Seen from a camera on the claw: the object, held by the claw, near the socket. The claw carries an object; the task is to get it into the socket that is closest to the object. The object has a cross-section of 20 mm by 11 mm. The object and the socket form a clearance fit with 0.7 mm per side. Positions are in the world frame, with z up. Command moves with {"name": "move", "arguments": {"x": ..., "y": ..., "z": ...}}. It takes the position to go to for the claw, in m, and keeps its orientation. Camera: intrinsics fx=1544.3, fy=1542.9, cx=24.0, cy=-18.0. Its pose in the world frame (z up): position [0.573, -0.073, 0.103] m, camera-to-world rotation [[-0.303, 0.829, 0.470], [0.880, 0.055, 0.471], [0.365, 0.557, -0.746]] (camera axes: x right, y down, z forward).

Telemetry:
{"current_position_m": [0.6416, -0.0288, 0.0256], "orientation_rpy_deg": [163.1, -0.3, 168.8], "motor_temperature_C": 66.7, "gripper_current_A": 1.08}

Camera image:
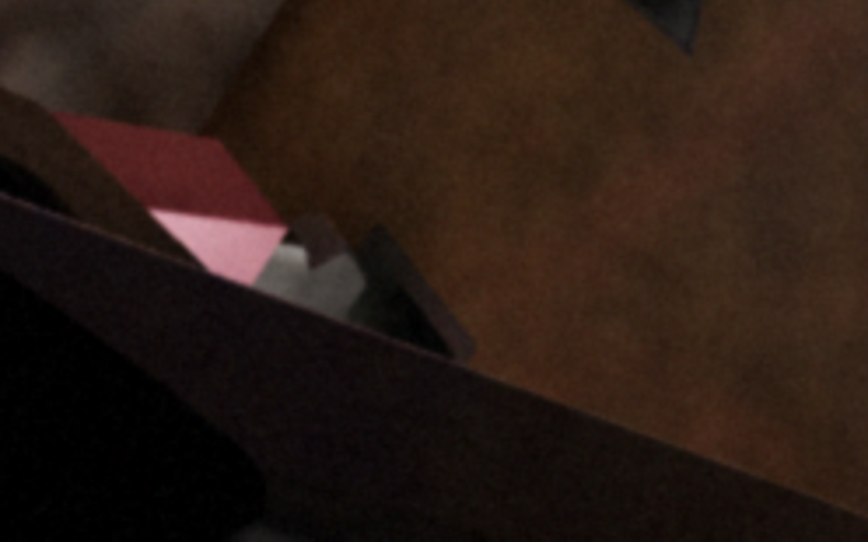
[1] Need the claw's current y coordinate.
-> -0.0288

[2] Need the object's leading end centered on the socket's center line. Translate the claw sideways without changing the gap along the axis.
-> {"name": "move", "arguments": {"x": 0.6476, "y": -0.0299, "z": 0.0307}}

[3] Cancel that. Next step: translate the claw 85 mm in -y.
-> {"name": "move", "arguments": {"x": 0.6416, "y": -0.1138, "z": 0.0256}}
